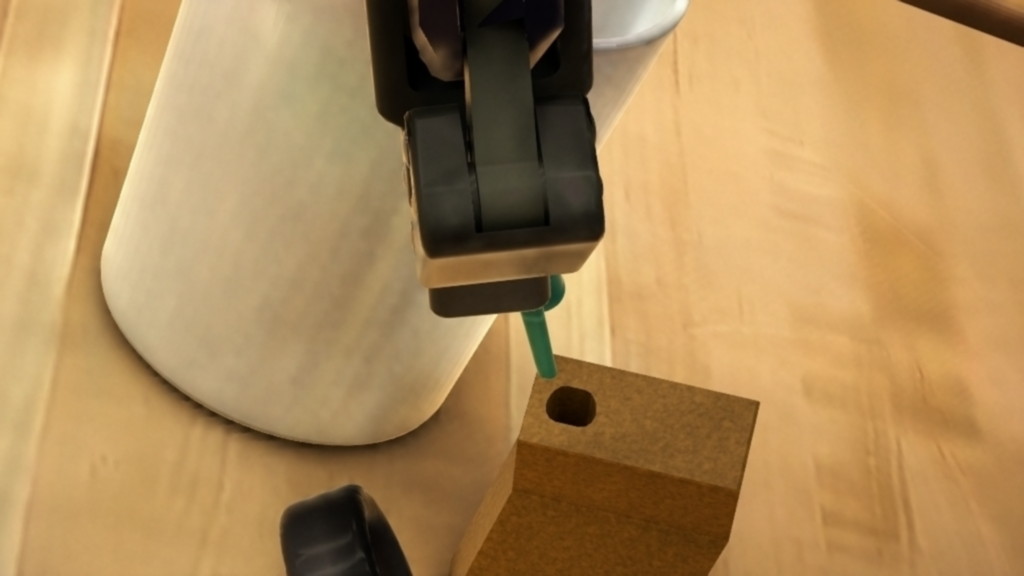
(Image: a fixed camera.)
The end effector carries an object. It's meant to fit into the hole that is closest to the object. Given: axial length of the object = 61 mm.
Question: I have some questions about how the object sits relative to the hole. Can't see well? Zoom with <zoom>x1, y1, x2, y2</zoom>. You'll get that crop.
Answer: <zoom>430, 290, 650, 510</zoom>
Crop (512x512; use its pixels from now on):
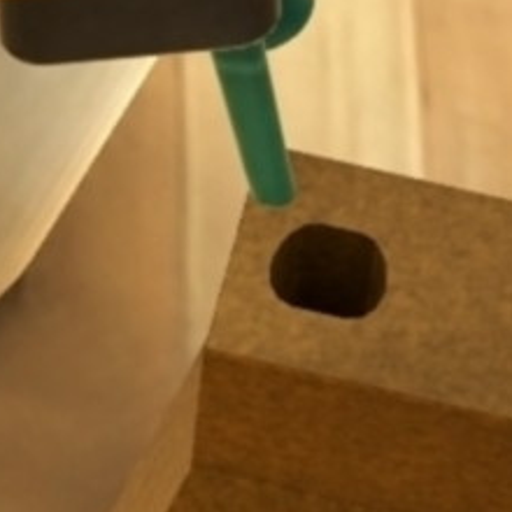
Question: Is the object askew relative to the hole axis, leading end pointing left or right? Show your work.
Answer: Leading end at (275, 200)
20 mm back along its center line: (245, 72)
If it were straight, that would be at (291, 64)
The difference has a component of 44.7 px left
At about 12.55 px/mm, that's 44.7 / 12.55 = 3.6 mm
Its back end leans asin(3.6 / 20) = 10° that way, so its leading end points right
Answer: right
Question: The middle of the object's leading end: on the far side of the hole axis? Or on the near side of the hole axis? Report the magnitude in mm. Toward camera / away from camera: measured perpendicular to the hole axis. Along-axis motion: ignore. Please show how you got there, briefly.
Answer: Leading end at (275, 200), hole at (330, 270)
Gap along the axis ≈ 12.8 mm
Pushed straight in, it lands at (265, 284)
Its miss has a component of 21.9 px to the near side
Scale that way ≈ 10.06 px/mm
Offset = 21.9 / 10.06 = 2.2 mm
Answer: near side, 2.2 mm
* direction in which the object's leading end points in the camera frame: [0.13, 0.54, 0.83]
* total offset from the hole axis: 5.6 mm
